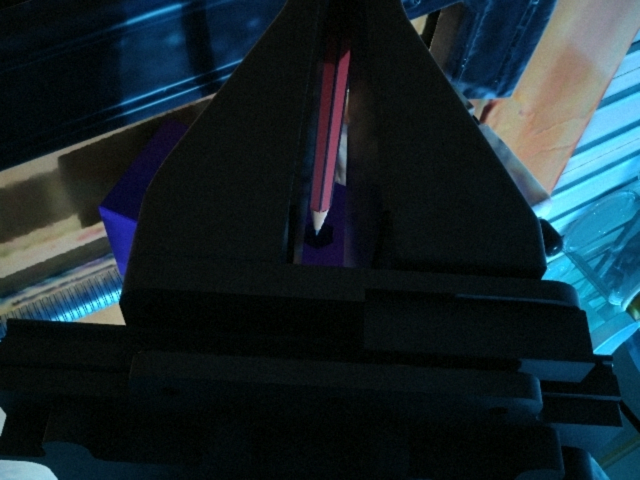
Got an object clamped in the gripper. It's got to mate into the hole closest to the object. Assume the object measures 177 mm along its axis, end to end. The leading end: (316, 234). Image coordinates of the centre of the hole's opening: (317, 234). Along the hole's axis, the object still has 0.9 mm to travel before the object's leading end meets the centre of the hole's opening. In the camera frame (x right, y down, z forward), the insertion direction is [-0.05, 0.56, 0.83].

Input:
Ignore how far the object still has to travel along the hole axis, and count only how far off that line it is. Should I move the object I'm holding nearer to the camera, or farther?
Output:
I should move it farther.

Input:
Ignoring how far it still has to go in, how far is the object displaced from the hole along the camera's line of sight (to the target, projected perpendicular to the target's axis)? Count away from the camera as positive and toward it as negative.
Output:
-0.8 mm
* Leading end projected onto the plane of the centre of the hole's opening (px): (316, 236)
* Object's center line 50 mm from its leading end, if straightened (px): (325, 127)

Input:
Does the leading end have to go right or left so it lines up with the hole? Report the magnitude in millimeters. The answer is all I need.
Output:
Right, 0.4 mm

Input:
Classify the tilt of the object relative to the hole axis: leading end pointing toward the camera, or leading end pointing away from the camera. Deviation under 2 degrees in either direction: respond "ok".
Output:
Away

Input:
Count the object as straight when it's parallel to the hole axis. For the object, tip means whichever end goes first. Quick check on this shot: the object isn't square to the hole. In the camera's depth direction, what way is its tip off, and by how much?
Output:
Away from the camera, 7°

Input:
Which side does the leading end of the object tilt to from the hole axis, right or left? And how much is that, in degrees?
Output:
Left, 1 degree
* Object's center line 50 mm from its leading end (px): (326, 145)
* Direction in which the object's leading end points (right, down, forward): [-0.06, 0.45, 0.89]
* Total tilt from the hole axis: 7 degrees
